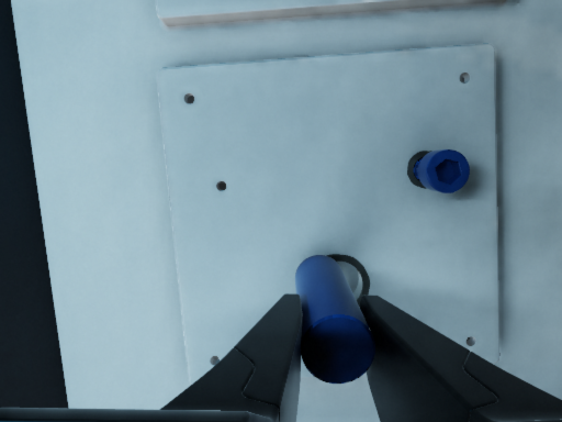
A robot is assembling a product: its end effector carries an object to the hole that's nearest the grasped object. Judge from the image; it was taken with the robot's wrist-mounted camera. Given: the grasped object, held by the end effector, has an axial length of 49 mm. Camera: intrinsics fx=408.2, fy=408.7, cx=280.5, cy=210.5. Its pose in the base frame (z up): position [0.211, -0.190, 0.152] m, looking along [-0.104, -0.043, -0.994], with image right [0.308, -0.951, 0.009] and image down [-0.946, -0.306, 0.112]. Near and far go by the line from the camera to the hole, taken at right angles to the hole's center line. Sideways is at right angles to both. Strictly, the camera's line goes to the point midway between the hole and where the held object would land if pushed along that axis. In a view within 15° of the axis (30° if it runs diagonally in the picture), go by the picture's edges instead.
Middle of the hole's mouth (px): (338, 285)
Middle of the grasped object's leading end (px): (319, 277)
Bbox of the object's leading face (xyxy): [294, 254, 343, 300]
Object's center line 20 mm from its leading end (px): (325, 299)
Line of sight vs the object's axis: 19°
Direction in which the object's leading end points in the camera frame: [0.01, -0.15, 0.99]
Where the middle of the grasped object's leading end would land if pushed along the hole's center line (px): (317, 274)

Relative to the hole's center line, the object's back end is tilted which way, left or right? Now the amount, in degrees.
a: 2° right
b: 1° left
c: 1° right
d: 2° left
d

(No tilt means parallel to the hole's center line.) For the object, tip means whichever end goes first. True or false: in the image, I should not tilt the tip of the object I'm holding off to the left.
False

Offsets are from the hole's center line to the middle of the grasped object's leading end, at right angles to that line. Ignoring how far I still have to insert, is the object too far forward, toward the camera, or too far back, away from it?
It's too far forward.

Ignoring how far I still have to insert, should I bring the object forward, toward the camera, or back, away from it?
I should bring it back.

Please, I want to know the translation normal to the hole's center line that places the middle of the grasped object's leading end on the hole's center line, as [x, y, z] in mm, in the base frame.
[-1.6, -8.1, 0.0]

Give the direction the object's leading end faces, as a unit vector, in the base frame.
[0.04, 0.00, -1.00]

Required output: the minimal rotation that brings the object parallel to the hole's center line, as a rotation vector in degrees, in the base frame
[0, 3, 0]

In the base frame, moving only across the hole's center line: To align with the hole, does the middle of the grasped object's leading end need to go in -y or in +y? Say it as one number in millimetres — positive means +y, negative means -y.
-8

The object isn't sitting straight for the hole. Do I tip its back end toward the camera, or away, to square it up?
Toward

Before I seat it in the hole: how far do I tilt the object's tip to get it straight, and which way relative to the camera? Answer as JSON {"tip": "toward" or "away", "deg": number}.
{"tip": "away", "deg": 2}

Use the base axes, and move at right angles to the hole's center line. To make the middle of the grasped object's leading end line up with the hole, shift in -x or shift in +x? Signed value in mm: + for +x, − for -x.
-2
